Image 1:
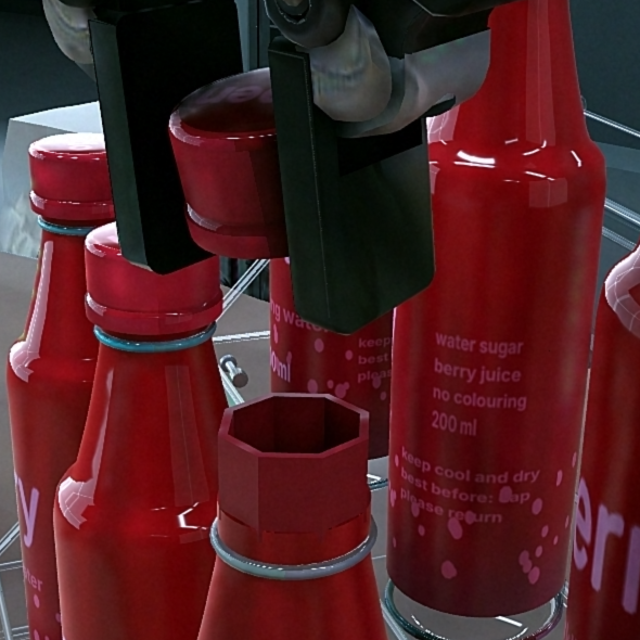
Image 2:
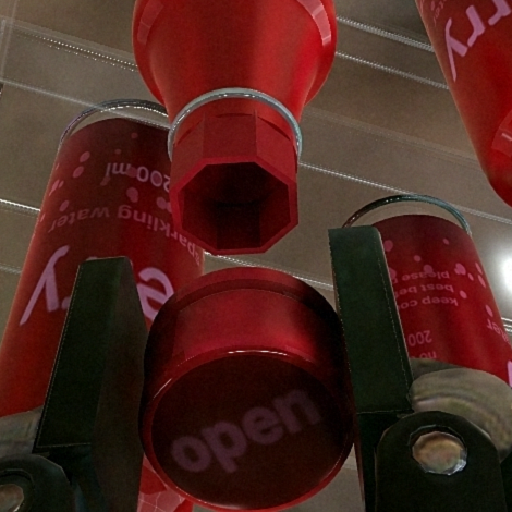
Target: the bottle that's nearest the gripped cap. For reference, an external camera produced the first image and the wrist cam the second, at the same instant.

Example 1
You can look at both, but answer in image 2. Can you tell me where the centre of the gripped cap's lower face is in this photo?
[246, 354]
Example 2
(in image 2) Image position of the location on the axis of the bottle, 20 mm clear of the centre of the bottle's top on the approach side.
[234, 287]
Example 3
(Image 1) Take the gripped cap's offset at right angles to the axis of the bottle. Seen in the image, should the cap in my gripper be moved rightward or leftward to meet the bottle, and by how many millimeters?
Rightward, 0.8 mm
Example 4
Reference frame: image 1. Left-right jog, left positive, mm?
-0.8 mm
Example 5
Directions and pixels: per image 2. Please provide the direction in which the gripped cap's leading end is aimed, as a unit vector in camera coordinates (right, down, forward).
[0.00, -0.38, 0.93]
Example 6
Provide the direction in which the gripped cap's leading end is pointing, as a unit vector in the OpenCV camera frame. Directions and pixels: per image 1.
[0.12, 0.84, 0.53]
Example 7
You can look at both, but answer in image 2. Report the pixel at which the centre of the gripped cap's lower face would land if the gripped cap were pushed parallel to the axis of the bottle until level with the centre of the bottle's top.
[244, 209]
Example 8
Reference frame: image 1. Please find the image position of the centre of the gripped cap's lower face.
[290, 210]
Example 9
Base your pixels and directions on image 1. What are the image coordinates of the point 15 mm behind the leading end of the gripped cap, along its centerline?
[269, 112]
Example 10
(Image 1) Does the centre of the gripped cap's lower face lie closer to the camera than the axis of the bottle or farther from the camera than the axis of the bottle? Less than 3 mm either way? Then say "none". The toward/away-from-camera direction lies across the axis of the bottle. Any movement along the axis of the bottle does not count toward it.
none
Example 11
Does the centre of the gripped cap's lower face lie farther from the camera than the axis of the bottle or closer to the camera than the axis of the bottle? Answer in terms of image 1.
farther
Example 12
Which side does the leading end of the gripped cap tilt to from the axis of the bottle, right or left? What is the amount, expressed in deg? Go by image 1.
right, 11°
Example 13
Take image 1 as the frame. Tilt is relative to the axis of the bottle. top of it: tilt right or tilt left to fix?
right
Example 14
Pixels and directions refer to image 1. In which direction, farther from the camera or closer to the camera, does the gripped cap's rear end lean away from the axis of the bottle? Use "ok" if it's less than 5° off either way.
closer
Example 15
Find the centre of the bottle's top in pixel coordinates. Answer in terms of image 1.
[295, 423]
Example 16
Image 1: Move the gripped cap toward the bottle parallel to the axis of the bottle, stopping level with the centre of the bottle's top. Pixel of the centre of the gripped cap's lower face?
[290, 419]
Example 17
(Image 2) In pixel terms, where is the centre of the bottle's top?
[234, 207]
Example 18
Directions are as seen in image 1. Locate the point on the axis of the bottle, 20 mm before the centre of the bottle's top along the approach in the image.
[295, 300]
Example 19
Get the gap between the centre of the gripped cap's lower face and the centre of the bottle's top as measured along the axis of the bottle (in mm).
33.3 mm
